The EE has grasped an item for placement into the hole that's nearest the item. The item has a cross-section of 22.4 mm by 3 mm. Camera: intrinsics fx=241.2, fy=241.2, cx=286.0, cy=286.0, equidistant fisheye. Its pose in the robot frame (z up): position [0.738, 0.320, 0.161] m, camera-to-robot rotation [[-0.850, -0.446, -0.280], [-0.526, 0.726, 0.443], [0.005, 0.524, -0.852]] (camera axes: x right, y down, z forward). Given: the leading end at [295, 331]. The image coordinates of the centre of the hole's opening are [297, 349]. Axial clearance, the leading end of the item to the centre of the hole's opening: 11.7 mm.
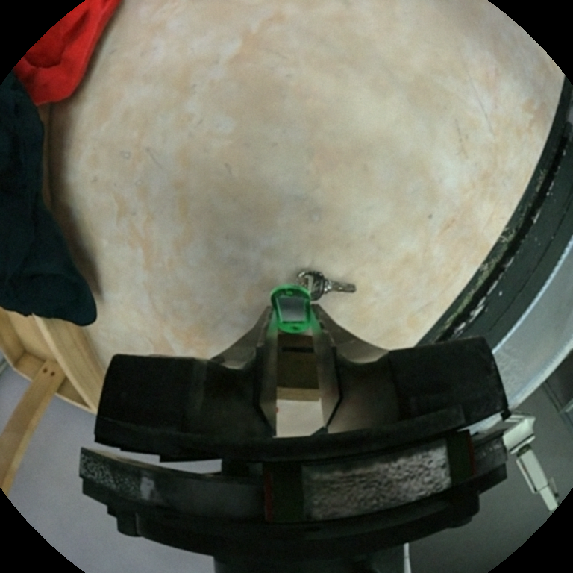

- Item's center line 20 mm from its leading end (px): [292, 315]
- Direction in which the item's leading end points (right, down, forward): [0.10, 0.63, 0.77]
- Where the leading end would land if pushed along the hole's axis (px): [295, 338]
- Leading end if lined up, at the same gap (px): [297, 342]
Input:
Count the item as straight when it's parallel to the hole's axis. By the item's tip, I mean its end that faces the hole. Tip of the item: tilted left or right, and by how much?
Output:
Right by 2°
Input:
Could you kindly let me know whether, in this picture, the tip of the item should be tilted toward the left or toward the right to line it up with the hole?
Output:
The tip should be tilted toward the left.
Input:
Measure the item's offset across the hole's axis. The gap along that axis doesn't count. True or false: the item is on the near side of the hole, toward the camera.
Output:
False
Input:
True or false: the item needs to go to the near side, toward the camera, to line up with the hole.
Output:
True
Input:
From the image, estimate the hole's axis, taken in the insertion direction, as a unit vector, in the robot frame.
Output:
[-0.56, 0.77, -0.32]
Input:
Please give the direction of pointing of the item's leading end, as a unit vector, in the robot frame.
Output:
[-0.58, 0.75, -0.33]
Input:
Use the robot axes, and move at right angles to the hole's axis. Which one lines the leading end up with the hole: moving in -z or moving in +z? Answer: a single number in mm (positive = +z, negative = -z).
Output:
8
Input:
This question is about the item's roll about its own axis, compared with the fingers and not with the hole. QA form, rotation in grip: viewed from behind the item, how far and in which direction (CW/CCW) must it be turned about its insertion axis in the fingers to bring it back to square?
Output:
5° CCW
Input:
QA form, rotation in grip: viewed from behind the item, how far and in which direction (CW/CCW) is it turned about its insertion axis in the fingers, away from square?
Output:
5° CW
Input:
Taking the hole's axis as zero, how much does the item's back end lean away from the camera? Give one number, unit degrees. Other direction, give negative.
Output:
-1
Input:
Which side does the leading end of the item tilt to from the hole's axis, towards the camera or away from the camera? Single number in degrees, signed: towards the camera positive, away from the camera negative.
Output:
-1
